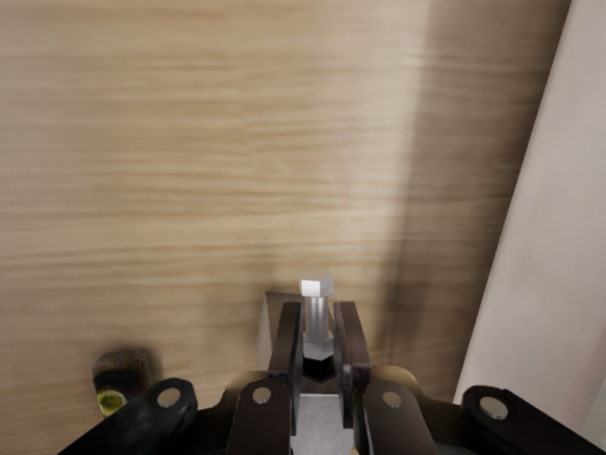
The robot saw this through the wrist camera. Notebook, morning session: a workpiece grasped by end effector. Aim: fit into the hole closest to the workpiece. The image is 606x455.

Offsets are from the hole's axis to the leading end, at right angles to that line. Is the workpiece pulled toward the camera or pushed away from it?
pushed
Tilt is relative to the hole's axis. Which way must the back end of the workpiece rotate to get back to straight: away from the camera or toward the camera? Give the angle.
Toward the camera, 2°
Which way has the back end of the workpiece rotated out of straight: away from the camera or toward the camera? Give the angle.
Away from the camera, 2°
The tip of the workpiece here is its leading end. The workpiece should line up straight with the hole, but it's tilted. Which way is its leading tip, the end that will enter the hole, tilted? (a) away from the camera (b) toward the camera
b
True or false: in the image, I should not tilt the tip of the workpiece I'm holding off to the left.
False
